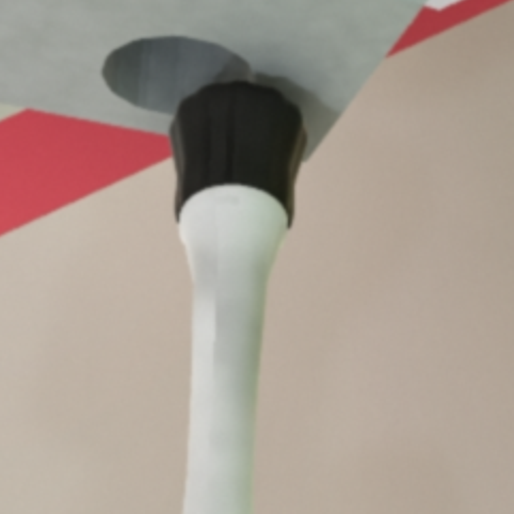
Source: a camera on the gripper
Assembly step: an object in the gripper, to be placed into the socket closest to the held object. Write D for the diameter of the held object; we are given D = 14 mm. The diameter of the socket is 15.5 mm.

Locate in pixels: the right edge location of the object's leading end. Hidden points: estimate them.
(307, 130)
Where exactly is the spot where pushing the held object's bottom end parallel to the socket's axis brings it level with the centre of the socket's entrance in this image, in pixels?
(240, 99)
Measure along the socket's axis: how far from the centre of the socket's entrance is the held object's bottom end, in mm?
3.0 mm
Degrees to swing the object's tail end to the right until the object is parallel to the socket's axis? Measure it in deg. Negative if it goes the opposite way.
0
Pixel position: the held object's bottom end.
(238, 125)
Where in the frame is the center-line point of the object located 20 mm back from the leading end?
(230, 277)
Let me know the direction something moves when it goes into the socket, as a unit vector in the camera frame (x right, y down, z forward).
[0.06, -0.95, 0.32]
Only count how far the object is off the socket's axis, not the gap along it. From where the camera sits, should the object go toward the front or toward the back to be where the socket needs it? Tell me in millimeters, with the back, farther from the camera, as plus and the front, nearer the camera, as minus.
-3.6 mm
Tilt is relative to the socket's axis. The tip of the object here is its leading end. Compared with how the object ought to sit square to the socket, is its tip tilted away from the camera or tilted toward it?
Away from the camera
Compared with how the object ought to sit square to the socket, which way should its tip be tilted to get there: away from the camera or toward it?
Toward it
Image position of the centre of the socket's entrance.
(178, 77)
